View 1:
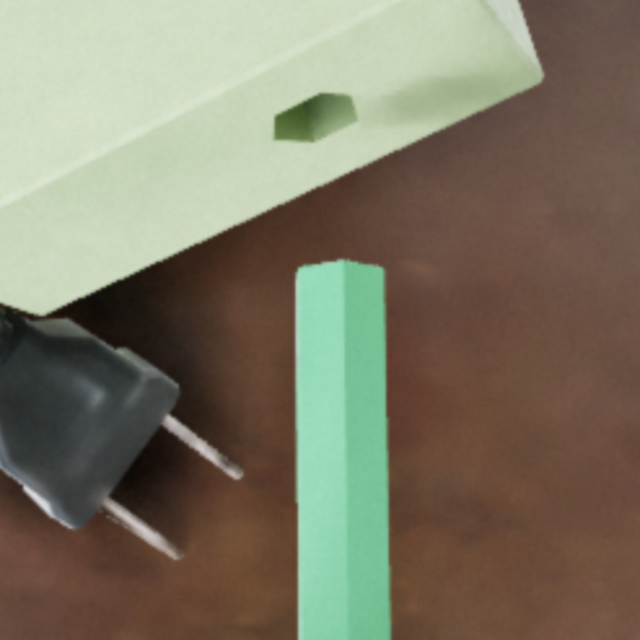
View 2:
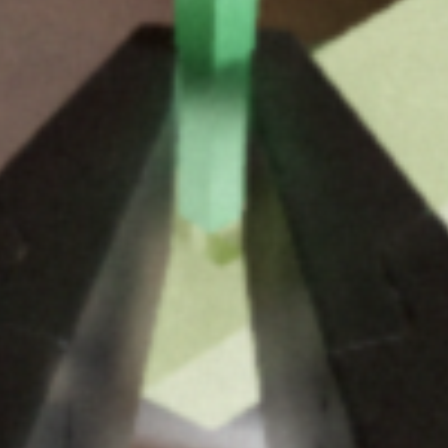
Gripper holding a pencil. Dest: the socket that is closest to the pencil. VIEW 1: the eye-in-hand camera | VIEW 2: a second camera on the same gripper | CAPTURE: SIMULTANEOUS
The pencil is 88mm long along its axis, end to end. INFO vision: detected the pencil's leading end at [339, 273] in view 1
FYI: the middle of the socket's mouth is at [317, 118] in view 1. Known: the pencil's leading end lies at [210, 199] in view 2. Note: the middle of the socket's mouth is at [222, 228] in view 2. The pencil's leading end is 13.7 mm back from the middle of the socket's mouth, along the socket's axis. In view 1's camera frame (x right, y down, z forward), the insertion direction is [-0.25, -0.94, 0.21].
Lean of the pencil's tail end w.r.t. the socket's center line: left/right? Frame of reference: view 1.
Left
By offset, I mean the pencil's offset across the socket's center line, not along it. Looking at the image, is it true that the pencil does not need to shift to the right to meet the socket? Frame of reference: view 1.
No
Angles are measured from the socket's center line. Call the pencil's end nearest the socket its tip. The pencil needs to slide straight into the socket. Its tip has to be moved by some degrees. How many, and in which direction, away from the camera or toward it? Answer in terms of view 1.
2 degrees, away from the camera.
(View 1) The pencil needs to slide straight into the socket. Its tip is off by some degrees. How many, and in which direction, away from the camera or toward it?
2 degrees, toward the camera.
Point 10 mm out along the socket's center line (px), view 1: [349, 226]
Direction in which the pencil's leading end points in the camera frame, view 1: [0.00, -0.99, 0.13]
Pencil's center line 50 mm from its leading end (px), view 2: [215, 13]
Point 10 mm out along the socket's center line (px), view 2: [201, 209]
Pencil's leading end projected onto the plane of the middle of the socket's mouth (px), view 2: [238, 226]
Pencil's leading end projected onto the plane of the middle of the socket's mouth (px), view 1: [295, 124]
